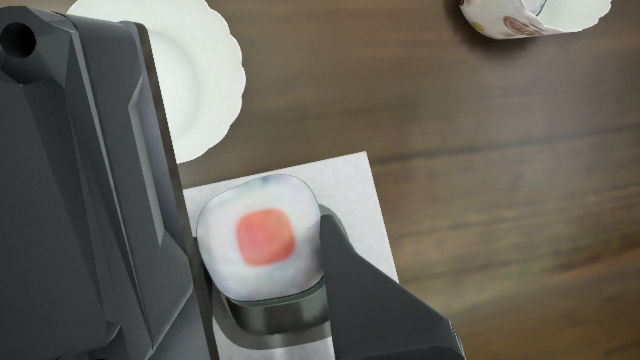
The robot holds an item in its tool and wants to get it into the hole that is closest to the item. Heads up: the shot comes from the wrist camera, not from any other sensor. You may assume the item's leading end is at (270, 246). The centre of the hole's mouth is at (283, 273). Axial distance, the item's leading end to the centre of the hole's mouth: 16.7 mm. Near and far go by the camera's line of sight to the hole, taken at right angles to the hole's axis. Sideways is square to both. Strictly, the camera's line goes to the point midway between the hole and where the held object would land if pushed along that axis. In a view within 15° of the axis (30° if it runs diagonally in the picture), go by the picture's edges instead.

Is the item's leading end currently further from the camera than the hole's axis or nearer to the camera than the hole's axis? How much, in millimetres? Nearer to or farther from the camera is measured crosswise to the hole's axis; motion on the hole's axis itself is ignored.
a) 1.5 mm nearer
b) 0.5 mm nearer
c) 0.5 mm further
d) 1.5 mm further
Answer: d
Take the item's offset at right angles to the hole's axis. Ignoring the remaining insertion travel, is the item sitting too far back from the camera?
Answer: Yes.
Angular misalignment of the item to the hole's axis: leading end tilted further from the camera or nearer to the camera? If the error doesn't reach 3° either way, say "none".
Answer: further
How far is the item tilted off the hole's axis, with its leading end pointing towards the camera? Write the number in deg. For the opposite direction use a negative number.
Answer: -14
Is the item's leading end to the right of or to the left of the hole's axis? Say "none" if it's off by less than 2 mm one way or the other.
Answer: none
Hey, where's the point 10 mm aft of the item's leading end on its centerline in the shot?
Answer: (266, 239)
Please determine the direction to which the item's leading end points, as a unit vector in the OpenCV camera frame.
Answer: [0.05, 0.29, 0.96]
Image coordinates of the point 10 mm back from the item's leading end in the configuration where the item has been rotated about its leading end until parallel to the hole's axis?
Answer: (264, 231)
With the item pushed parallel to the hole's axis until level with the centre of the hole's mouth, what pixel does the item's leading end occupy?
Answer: (280, 269)
